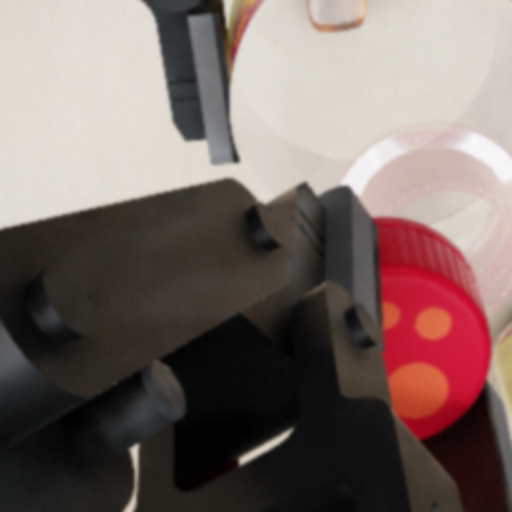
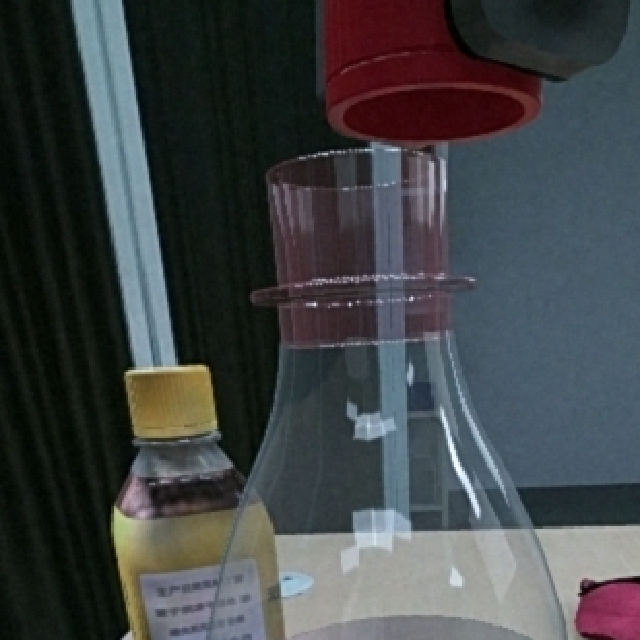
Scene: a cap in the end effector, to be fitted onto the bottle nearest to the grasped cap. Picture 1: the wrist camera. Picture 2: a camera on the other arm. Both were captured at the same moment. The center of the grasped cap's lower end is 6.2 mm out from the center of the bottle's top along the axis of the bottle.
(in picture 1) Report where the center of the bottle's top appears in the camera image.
[446, 259]

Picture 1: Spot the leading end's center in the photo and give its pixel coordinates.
[380, 307]

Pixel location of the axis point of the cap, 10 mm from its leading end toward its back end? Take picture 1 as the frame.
[385, 340]

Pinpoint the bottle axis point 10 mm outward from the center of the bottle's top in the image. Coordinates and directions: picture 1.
[456, 289]

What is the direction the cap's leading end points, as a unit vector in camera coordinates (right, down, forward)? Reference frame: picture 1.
[-0.08, -0.41, 0.91]

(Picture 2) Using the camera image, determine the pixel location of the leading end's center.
[432, 117]

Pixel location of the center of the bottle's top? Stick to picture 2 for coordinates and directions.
[356, 169]

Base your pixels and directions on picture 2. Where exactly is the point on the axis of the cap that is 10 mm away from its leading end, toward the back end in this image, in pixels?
[434, 23]

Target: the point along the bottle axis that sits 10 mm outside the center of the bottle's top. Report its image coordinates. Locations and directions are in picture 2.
[352, 77]

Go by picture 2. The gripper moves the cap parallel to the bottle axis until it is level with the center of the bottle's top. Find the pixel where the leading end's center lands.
[433, 171]

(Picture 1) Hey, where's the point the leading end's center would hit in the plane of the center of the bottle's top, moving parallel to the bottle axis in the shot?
[376, 288]

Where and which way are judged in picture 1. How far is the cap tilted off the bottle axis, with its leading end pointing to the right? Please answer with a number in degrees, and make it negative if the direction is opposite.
2

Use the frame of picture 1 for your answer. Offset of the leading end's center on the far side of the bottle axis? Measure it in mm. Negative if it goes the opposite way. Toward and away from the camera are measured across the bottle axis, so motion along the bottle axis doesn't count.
2

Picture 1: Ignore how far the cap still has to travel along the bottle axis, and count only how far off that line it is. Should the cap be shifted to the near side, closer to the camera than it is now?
Yes

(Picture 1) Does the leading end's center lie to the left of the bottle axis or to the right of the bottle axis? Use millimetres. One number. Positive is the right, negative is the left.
-11

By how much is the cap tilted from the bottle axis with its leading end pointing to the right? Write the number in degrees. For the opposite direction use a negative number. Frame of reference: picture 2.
-2

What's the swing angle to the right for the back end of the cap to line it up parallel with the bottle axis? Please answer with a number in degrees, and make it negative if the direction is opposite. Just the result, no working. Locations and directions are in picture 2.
-2
